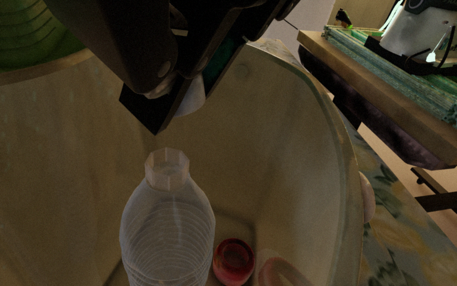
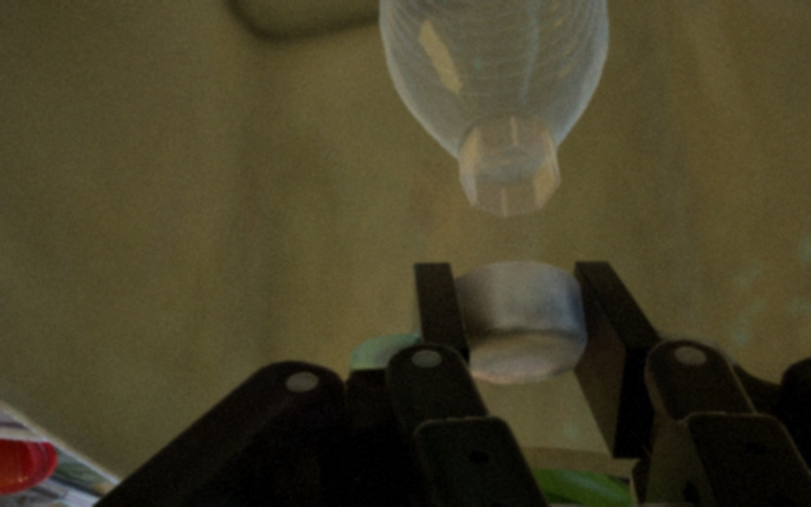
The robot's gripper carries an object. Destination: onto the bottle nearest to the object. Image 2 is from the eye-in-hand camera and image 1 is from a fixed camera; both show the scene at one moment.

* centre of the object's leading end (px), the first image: (174,103)
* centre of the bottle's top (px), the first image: (167,161)
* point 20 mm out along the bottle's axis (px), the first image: (167,131)
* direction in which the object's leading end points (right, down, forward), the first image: [0.06, 0.82, 0.57]
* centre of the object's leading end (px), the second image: (510,293)
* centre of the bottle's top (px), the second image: (510,182)
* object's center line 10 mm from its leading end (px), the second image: (514,339)
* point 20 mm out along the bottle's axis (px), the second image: (516,245)
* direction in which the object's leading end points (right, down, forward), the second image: [-0.02, -0.86, 0.51]
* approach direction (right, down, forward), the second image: [0.01, -0.73, 0.68]
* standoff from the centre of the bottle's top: 35.3 mm
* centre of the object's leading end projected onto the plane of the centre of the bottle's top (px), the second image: (499,176)
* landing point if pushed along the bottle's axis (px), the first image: (173,160)

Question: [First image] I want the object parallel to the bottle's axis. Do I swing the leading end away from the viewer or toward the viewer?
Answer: away

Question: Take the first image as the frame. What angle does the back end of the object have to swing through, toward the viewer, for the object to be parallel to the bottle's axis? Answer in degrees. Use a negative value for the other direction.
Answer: 6.2

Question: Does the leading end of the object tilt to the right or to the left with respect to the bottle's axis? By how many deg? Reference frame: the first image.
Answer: 11.0 deg right

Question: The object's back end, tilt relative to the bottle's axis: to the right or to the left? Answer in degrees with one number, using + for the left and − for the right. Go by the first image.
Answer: 11.0

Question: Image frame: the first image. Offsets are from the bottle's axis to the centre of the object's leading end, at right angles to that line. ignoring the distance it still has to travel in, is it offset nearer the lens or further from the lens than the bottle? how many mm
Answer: further from the lens, 0.8 mm

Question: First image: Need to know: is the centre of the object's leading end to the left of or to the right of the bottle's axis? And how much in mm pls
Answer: 3.1 mm right

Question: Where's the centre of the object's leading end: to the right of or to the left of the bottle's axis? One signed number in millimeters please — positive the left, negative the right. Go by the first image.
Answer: -3.1

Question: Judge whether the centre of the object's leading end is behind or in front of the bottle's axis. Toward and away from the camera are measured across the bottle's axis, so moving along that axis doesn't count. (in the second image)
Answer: in front

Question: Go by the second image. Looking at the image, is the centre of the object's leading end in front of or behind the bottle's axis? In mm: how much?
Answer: 2.3 mm in front
